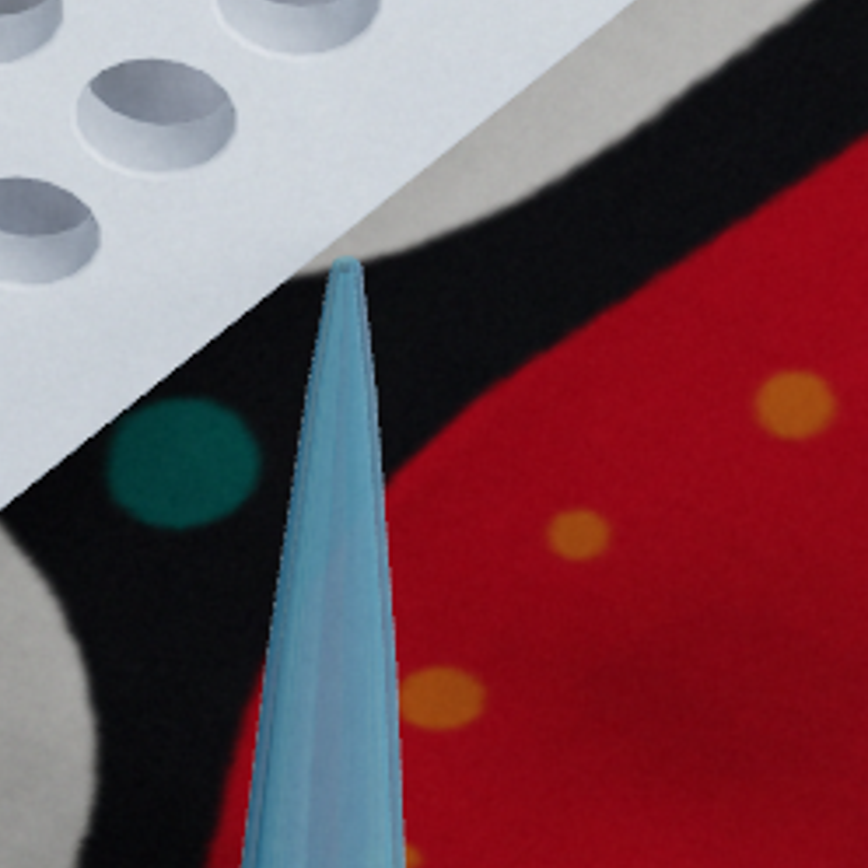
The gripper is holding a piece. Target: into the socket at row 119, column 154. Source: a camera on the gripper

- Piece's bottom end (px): (346, 268)
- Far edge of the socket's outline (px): (152, 176)
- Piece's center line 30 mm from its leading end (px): (327, 734)
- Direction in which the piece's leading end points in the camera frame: [0.02, -0.55, 0.83]
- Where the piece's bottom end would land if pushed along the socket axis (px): (348, 217)
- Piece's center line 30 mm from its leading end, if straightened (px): (325, 782)

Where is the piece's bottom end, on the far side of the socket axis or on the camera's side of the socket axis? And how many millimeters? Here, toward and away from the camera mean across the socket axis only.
Far side, 5.7 mm

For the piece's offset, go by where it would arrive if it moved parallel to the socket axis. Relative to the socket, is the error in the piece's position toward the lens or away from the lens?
Away from the lens

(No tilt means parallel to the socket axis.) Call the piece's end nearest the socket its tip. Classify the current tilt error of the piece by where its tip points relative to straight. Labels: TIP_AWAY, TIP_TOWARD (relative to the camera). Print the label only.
TIP_AWAY
